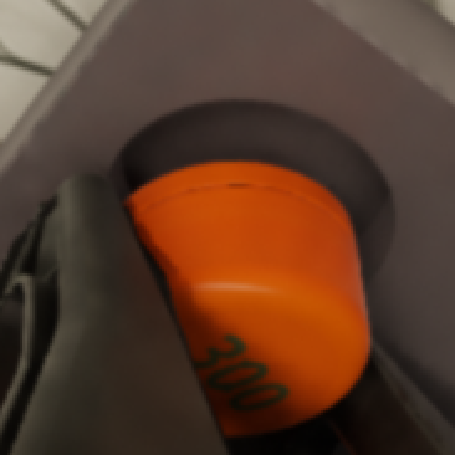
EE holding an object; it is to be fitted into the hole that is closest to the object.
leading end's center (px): (228, 253)
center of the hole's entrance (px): (247, 222)
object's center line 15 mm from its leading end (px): (235, 353)
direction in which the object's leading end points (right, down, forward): [-0.05, -0.62, 0.78]
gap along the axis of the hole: 5.0 mm
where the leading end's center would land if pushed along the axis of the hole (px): (233, 225)
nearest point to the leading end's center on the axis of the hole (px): (243, 249)
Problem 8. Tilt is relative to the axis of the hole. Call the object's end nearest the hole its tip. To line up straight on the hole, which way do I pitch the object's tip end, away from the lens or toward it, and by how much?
Away from the lens, 3°
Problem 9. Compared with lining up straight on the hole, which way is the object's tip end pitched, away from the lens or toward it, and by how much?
Toward the lens, 3°
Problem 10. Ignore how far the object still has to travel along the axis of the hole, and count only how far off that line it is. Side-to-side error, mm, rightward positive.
-1.7 mm
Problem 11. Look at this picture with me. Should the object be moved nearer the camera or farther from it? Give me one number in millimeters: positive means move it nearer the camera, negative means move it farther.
+1.0 mm
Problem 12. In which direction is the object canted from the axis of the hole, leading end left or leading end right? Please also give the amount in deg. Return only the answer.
left, 10°
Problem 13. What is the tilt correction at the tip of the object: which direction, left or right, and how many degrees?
Right, 10°
